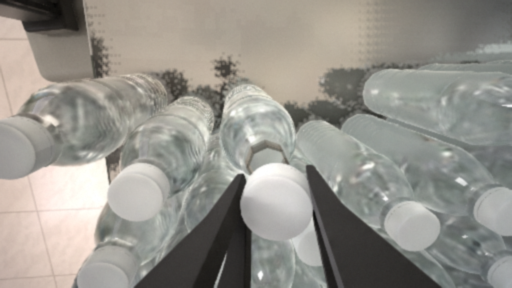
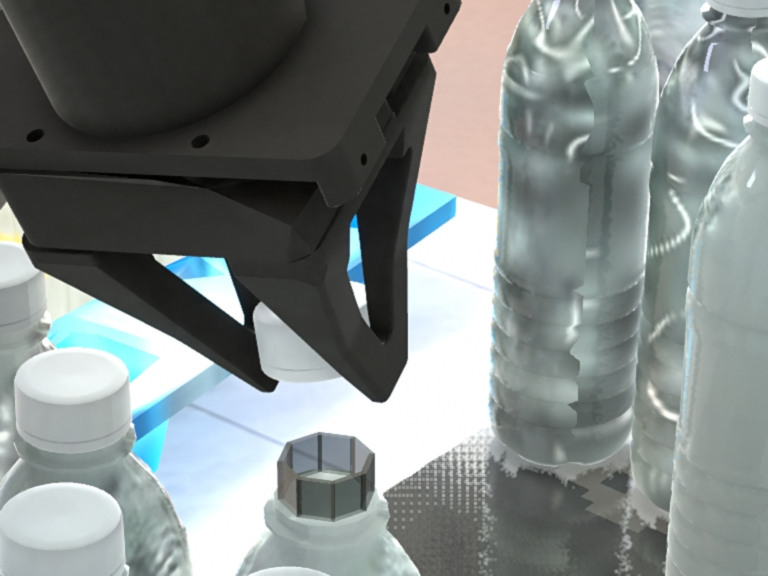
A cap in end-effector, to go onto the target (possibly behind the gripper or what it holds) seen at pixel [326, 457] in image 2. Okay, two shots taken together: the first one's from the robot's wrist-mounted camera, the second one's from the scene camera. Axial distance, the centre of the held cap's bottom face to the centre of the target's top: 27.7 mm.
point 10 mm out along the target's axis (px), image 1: (270, 173)
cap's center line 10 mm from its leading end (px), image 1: (276, 205)
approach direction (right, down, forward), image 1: [-0.09, -0.29, 0.95]
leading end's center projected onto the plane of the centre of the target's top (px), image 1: (268, 168)

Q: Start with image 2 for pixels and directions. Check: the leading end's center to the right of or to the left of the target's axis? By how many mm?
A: 0.8 mm left

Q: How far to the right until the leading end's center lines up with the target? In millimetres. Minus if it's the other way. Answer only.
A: +0.8
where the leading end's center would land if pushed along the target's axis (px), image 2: (322, 460)
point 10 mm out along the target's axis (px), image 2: (326, 421)
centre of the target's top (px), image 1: (268, 166)
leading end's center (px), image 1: (277, 193)
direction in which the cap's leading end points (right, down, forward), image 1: [0.13, -0.27, 0.95]
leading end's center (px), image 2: (322, 358)

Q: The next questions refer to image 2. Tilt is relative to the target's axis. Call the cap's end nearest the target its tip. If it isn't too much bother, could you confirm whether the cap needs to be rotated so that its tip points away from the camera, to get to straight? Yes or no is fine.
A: Yes

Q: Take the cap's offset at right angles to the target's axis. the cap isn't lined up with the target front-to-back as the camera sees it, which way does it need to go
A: back, away from the camera

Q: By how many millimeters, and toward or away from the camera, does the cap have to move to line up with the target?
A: 1.4 mm away from the camera.
